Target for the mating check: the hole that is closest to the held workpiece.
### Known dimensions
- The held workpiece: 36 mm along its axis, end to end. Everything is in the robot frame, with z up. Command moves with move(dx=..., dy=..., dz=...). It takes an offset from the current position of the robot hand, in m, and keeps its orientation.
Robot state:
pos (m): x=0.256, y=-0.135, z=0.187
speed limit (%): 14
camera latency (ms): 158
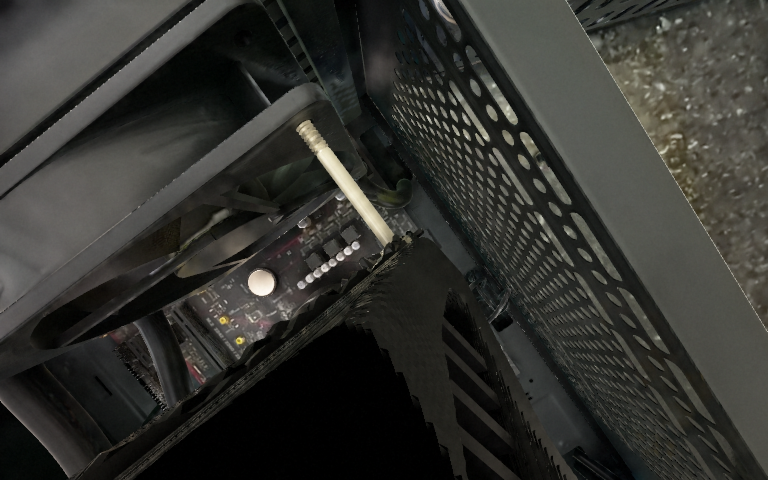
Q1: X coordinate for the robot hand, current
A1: 0.256 m
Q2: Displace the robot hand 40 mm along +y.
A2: move(dx=0.000, dy=0.040, dz=0.000)
